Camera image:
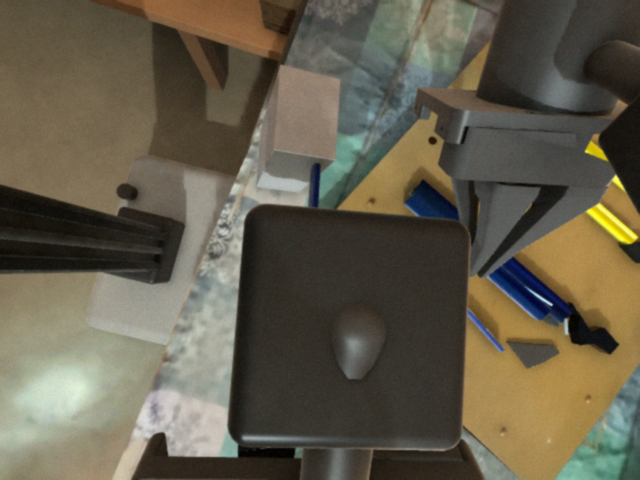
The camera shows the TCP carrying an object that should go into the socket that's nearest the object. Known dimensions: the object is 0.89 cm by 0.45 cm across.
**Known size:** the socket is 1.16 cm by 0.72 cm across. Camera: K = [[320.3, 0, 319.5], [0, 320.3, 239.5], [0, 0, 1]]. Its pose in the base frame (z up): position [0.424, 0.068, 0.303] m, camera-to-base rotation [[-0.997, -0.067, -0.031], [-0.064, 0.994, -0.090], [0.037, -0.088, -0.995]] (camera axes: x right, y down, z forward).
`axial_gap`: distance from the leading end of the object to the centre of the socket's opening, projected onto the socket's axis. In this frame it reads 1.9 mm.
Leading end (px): (315, 166)
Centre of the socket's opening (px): (317, 165)
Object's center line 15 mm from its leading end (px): (314, 187)
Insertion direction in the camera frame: [0.06, -0.99, 0.09]
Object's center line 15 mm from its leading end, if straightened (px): (314, 188)

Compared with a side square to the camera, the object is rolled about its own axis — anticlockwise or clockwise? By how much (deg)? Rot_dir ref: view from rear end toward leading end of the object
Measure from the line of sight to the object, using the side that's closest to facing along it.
Can't tell exactly from this view: somewhere between 29° clockwise and 7° anticlockwise. I'd look again from closer, or from another side.

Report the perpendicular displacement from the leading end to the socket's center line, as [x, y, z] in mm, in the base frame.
[-1.3, 0.0, -4.0]

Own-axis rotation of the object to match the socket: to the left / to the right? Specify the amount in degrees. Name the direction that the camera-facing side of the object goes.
Hard to tell from this view: somewhere between 26° left and 10° right. A closer look or another angle would help.

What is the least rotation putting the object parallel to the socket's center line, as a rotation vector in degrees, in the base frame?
[-9, 0, 0]

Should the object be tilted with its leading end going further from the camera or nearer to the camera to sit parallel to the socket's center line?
Nearer

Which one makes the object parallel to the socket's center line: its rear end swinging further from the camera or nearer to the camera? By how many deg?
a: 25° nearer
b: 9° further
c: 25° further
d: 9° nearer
b

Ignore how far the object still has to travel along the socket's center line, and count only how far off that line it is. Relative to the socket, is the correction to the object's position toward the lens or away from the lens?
Away from the lens

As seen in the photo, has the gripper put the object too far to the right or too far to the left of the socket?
It has put it too far to the left.

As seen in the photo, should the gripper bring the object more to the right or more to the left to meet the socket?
It should bring it more to the right.

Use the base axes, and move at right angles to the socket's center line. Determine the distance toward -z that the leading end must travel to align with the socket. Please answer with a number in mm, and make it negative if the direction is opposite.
4.0
